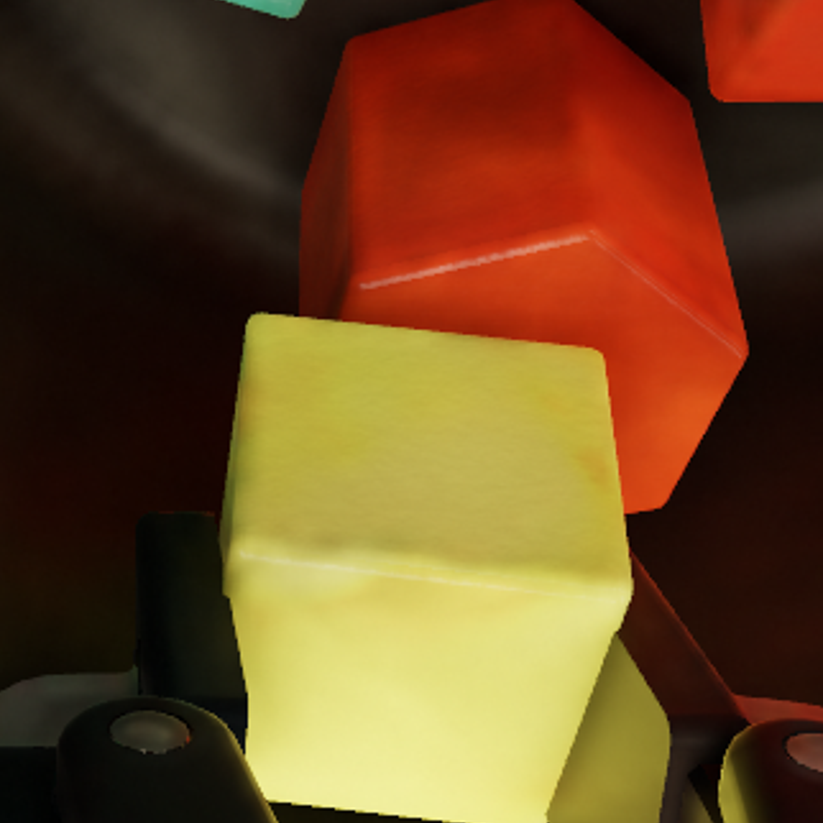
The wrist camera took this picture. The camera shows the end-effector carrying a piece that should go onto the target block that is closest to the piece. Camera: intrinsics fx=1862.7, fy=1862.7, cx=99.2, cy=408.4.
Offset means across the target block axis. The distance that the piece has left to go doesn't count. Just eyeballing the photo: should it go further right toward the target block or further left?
It should go further right.
